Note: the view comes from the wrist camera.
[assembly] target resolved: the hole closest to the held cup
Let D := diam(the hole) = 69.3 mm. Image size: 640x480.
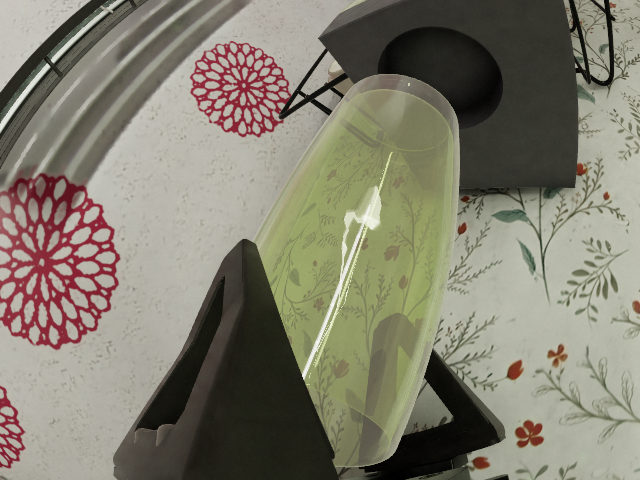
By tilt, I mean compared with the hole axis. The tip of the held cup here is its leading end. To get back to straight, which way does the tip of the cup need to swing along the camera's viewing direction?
Away from the camera
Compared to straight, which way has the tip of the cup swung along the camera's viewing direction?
Toward the camera
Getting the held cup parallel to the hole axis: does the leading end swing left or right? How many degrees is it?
0 degrees
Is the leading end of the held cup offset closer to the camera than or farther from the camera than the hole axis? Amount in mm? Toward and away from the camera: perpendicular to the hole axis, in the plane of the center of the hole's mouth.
10.0 mm farther
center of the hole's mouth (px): (439, 83)
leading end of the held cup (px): (400, 117)
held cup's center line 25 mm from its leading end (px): (389, 155)
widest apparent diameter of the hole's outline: 128 px
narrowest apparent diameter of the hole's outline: 99 px
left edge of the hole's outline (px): (377, 68)
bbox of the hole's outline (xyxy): [377, 26, 503, 129]
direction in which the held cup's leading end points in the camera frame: [0.35, -0.90, 0.24]
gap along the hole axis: 25.4 mm
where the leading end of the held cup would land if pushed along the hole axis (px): (408, 89)
